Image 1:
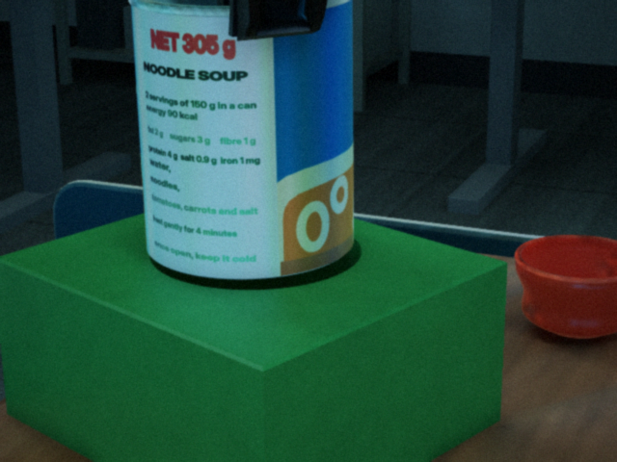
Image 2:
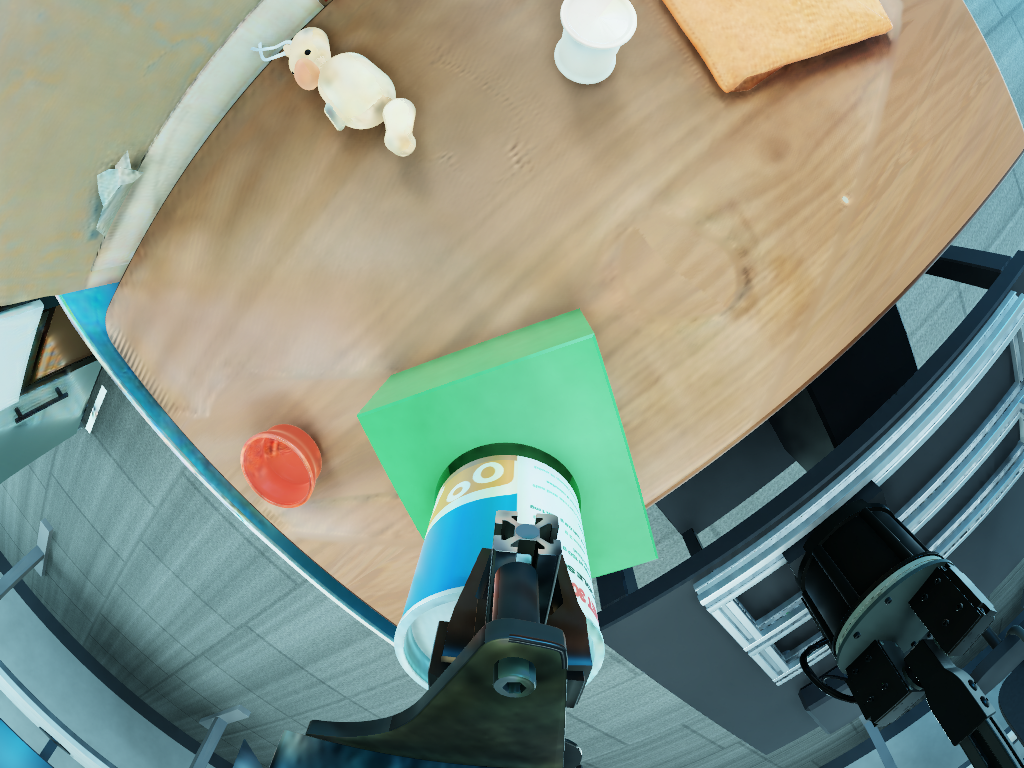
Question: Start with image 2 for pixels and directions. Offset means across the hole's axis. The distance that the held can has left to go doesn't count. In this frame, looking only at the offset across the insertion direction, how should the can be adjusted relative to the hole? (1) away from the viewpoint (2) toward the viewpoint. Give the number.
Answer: 2
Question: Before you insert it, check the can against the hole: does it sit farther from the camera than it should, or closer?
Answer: Farther
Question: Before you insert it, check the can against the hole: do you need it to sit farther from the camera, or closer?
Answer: Closer
